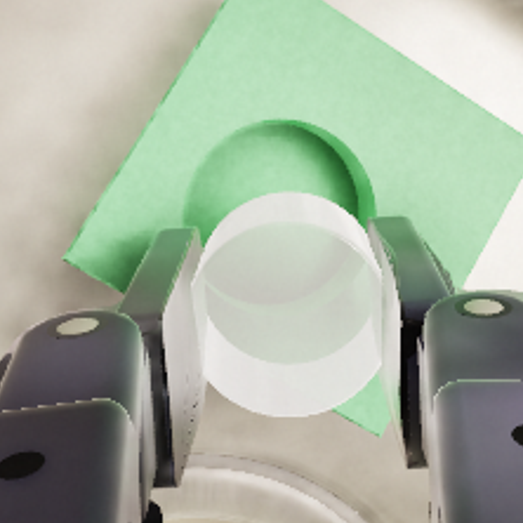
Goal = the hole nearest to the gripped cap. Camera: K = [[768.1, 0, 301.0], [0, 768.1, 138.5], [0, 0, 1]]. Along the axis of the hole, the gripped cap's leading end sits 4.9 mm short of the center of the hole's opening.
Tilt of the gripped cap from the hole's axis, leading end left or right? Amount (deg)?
right, 11.2°
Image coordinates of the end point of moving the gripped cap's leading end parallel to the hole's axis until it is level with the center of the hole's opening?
(283, 275)
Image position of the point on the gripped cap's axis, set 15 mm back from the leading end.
(289, 315)
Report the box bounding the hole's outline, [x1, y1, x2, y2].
[182, 118, 376, 316]
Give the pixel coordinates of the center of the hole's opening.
(282, 217)
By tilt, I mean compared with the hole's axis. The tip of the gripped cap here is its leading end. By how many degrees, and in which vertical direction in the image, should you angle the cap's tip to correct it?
10.6° down
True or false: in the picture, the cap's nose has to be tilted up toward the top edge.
False
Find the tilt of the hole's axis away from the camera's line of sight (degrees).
11.7°
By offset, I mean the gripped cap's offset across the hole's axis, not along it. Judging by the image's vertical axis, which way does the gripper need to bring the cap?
Up
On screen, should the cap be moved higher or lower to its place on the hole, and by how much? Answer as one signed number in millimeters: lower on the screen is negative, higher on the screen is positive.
+10 mm
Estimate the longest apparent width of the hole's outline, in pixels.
199 px
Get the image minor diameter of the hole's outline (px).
192 px
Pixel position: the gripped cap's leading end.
(289, 279)
